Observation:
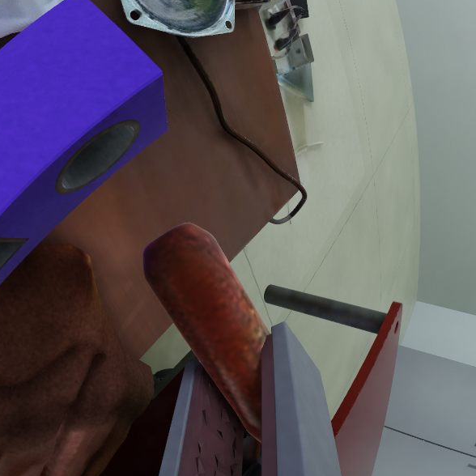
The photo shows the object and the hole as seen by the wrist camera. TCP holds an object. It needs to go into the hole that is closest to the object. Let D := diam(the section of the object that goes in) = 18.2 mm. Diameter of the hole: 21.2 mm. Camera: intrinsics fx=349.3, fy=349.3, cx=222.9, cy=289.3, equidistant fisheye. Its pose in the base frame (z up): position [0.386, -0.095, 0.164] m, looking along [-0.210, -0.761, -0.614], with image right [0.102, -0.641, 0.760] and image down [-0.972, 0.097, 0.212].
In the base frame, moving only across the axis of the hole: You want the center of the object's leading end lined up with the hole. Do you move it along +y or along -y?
-y

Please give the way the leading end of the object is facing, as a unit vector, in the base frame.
[0.81, 0.36, -0.47]

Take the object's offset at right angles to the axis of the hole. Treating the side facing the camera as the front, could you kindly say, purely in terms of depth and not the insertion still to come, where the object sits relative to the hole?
In front of it

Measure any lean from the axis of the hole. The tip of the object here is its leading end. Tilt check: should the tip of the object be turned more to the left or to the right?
left

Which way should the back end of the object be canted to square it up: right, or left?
It should be canted right.

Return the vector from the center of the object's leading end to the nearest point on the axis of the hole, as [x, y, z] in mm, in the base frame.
[-0.5, -0.8, -1.3]

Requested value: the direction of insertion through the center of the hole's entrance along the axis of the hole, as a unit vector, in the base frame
[0.70, 0.47, -0.54]

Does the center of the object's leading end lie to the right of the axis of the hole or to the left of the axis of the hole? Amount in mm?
0.4 mm right

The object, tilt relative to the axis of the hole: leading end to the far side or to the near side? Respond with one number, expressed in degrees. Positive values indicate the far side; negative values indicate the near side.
1

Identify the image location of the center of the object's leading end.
(165, 234)

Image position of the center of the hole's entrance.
(98, 158)

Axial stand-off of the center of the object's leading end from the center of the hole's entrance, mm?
24.5 mm

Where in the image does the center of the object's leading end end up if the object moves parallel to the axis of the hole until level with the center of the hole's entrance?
(98, 155)
